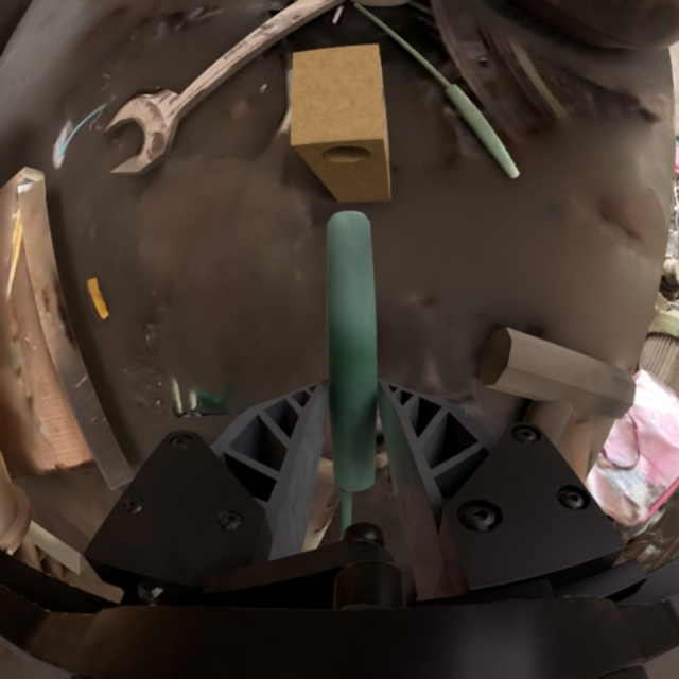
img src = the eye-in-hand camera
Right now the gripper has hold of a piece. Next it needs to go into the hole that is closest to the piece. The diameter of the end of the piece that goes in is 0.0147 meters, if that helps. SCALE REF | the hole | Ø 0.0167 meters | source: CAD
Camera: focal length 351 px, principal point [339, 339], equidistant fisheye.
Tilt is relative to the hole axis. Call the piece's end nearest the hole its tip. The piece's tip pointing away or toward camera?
away

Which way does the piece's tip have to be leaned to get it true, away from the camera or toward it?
Toward
